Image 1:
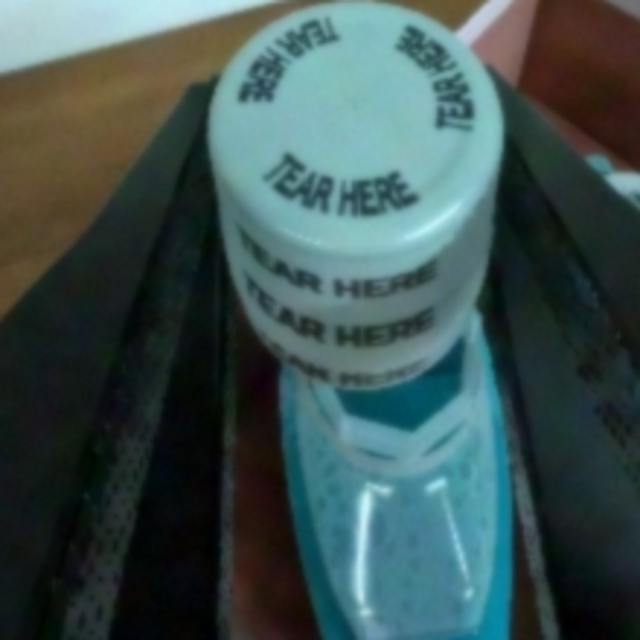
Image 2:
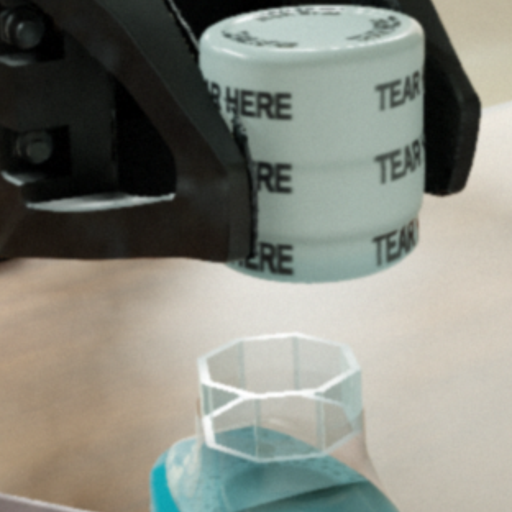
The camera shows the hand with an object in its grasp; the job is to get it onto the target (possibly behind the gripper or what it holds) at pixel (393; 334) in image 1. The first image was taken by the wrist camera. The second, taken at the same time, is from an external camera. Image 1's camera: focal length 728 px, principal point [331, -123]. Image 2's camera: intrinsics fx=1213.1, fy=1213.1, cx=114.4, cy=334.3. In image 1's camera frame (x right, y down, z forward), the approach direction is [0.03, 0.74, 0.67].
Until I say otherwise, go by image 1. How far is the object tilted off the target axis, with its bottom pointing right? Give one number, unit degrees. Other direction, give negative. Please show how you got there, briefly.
Bottom at [357, 252]
30 mm back along its center line: [354, 117]
If it were straight, that would be at [355, 139]
The difference has a component of 1.8 px left
At about 9.48 px/mm, that's 1.8 / 9.48 = 0.2 mm
Its tail end leans asin(0.2 / 30) = 0° that way
Answer: 0
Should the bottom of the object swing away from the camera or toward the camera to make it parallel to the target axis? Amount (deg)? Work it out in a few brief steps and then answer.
If it were straight, the object would be seen about 20° from end-on
It's seen about 26° from end-on
Its tail end leans 26 - 20 = 6° away from the camera, so its bottom points toward the camera
Answer: 6 degrees away
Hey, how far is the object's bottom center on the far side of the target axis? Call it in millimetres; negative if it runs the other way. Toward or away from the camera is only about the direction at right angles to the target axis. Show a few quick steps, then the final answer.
Image 1: bottom at [357, 252], target at [393, 334]
Image 2: bottom at [310, 243], target at [276, 363]
Let g be the gap along the axis, d the offset away from image 1's camera, and s the offset to the right in image 1
s ≈ -5.2 mm
In image 1 it looks 8.5 mm out along the axis: 0.27 g + 0.96 d + 0.07 s = 8.5
In image 2 it looks 17.8 mm out along the axis: 0.92 g - 0.38 d - 0.11 s = 17.8
Solving: g = 20.2 mm, d = 3.6 mm
Answer: 3.6
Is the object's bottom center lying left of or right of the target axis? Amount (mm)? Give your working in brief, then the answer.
Bottom at [357, 252], target at [393, 334]
Gap along the axis ≈ 20.2 mm
Pushed straight on, it lands at [358, 305]
Its miss has a component of 35.2 px left
Scale that way ≈ 6.76 px/mm
Offset = 35.2 / 6.76 = 5.2 mm
Answer: 5.2 mm left
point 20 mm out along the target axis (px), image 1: [397, 284]
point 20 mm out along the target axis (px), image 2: [270, 243]
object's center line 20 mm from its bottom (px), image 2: [310, 114]
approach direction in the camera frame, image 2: [0.09, 0.93, 0.36]
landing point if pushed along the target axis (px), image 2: [315, 366]
